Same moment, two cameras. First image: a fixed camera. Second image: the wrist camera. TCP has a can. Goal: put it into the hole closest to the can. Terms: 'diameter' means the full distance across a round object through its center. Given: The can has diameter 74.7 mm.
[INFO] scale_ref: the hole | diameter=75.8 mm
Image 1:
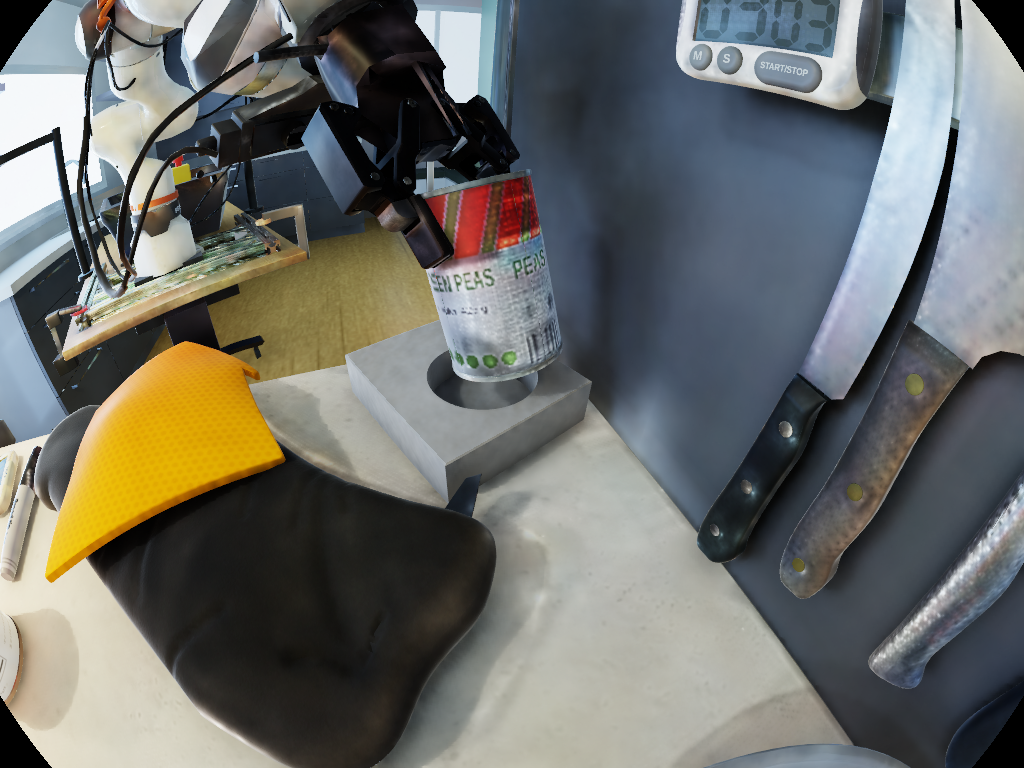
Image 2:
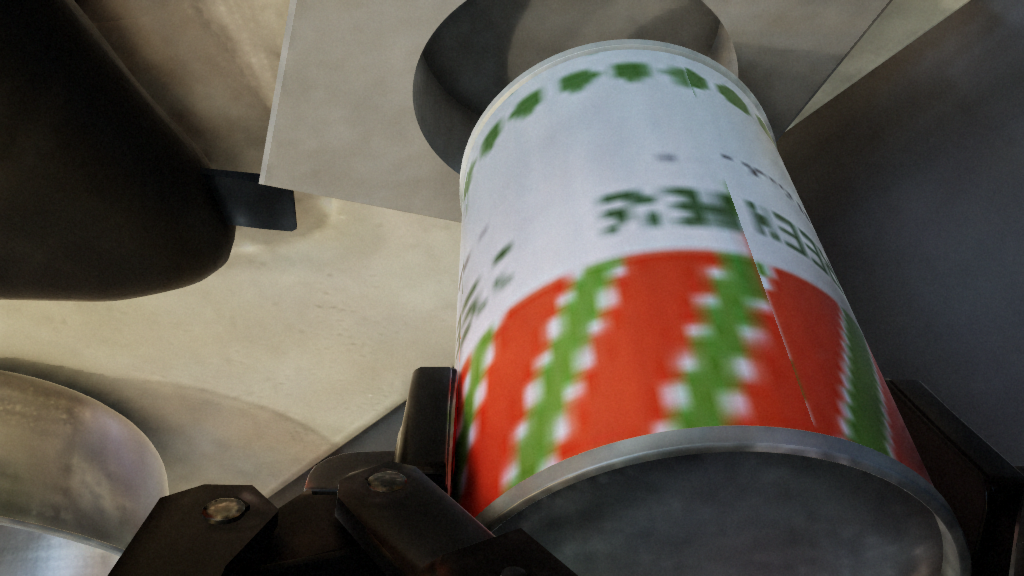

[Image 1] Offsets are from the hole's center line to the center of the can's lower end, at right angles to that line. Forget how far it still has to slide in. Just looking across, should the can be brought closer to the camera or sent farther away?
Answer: closer
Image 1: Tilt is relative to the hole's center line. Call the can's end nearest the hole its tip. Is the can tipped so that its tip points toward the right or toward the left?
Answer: Its tip points toward the right.
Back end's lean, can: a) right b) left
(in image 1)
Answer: b
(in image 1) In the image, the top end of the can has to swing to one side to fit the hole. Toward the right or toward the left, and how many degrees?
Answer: Toward the right, 14°
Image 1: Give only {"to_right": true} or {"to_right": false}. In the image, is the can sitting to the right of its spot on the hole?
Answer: {"to_right": true}
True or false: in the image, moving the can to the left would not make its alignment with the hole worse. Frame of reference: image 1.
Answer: True
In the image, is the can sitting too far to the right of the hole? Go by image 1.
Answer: Yes
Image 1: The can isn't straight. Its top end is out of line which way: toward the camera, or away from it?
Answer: away
